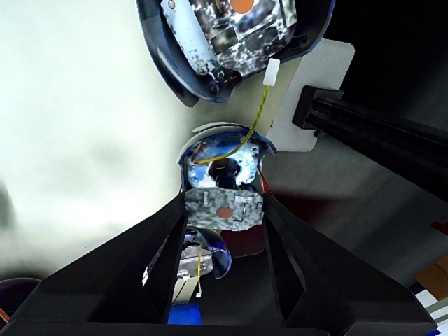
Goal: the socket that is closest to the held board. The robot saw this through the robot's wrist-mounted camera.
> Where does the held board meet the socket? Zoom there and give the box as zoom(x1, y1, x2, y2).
zoom(160, 130, 270, 240)
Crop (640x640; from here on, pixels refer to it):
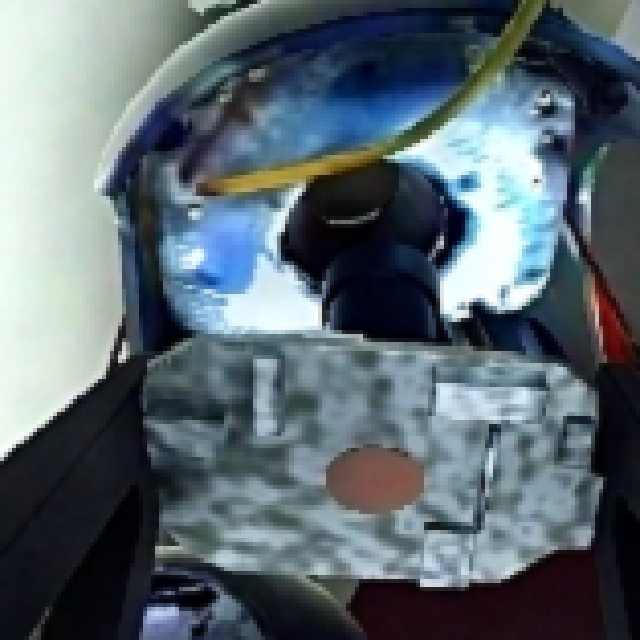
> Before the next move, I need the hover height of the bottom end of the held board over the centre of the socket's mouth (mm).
10.7 mm
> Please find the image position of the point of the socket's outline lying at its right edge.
(445,205)
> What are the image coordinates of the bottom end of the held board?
(382,285)
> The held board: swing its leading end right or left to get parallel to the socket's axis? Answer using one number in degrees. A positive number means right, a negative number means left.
-13.1
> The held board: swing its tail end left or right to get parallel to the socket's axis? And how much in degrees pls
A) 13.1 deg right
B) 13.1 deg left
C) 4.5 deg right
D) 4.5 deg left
A
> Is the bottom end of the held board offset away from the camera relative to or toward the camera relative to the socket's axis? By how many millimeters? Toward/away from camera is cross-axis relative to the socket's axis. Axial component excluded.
Away, 1.8 mm
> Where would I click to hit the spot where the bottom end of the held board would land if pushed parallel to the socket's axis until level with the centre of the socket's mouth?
(368,240)
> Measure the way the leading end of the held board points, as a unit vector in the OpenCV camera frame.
[0.04, -0.59, 0.80]
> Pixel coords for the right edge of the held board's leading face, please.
(440,274)
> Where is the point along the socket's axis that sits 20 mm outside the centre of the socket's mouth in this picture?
(395,317)
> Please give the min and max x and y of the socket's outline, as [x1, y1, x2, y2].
[285, 160, 446, 296]
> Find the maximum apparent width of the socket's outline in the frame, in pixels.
165 px
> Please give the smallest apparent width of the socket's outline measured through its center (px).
133 px
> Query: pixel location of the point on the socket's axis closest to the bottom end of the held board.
(381,274)
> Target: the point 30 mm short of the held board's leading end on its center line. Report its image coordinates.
(375,456)
